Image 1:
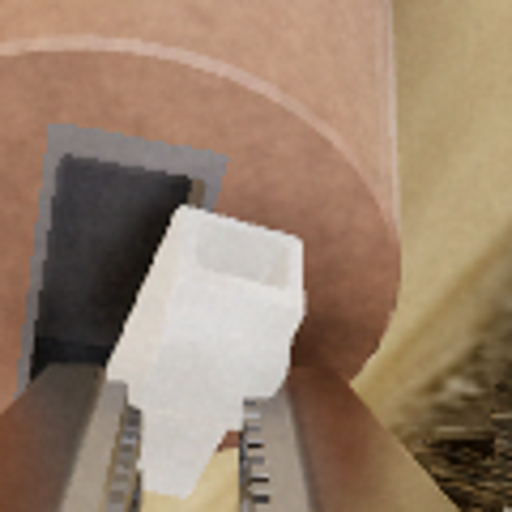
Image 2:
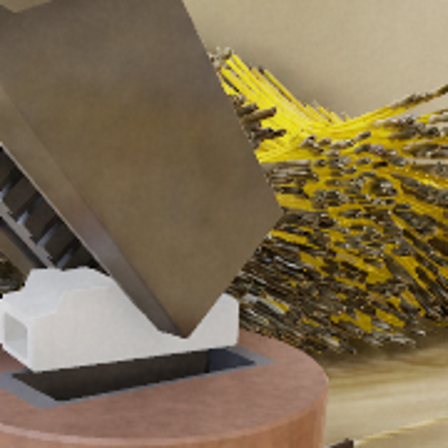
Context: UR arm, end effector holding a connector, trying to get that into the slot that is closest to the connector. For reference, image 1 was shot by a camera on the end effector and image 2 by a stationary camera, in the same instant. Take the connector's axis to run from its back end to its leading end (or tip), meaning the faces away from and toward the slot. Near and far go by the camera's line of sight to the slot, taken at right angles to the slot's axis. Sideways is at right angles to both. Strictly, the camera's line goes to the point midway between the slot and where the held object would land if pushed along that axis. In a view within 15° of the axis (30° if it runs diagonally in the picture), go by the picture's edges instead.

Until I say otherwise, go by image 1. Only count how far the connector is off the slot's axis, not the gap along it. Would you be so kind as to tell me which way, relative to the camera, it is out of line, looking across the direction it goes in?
Away from the camera
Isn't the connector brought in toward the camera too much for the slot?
No
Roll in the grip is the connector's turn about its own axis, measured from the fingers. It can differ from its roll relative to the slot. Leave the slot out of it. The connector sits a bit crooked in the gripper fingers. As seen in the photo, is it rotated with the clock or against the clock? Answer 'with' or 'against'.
with
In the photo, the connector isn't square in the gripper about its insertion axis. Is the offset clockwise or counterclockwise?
Clockwise
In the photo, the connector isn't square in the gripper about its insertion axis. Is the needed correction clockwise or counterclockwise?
Counterclockwise
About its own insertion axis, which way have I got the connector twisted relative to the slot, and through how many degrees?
Clockwise, through 7 degrees.
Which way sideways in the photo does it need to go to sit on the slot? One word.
left
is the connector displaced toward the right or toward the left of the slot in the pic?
toward the right
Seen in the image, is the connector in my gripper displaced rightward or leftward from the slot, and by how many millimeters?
Rightward, 6.4 mm
